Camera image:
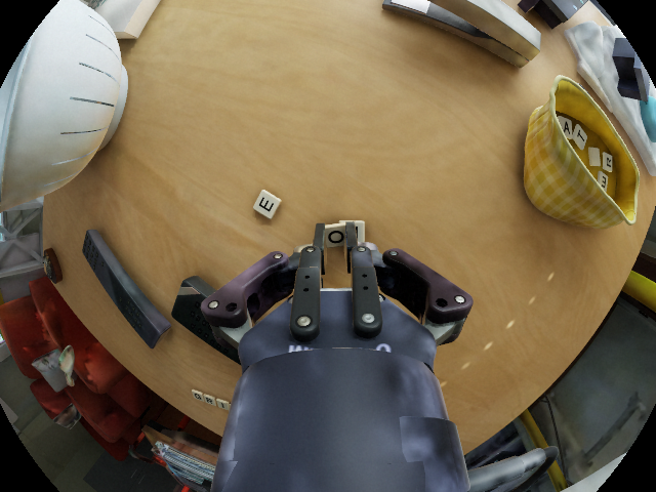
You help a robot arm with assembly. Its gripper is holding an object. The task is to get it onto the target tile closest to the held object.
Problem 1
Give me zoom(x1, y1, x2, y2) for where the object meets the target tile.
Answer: zoom(300, 190, 410, 300)
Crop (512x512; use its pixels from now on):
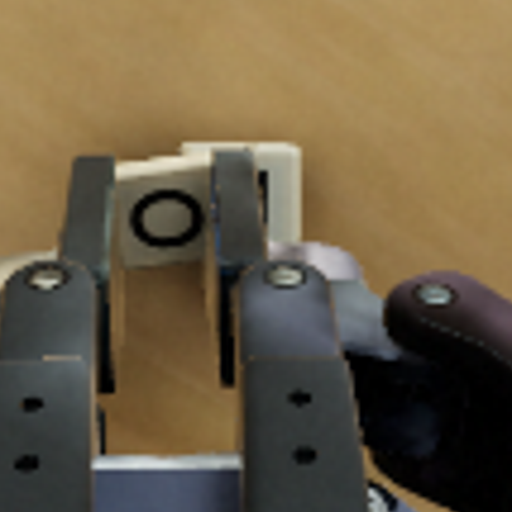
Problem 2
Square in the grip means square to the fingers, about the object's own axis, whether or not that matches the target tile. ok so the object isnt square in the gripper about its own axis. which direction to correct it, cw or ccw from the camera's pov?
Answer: cw
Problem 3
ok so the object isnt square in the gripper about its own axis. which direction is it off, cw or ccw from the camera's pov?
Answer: ccw
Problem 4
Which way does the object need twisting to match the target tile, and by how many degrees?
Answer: Clockwise, 7°
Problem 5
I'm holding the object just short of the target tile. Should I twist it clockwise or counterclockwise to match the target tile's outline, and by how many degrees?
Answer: Clockwise, 7 degrees.
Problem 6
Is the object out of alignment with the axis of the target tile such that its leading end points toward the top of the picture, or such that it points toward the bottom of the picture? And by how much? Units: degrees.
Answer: Unclear from this view: somewhere between 34° up and 12° down. I'd look again from closer, or from another side.
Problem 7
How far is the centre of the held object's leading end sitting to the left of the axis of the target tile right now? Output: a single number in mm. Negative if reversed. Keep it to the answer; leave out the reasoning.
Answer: 12.4
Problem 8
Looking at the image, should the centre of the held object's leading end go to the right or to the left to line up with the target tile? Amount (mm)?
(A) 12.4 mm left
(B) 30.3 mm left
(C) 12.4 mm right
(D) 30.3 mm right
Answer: C
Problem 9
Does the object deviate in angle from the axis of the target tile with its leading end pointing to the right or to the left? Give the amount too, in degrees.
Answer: Can't tell exactly from this view: probably between 31° left and 14° right. A closer look or another angle would help.
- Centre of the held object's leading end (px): (166, 206)
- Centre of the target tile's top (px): (242, 203)
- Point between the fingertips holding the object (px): (166, 207)
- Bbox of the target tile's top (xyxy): [185, 147, 300, 257]
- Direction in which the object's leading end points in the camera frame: [0.02, -0.53, 0.85]
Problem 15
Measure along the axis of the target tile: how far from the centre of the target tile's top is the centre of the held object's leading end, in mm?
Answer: Can't tell exactly when looking along the axis: roughly 0 to 17 mm. A side view would help.
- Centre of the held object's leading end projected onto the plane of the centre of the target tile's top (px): (168, 201)
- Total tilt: 17°
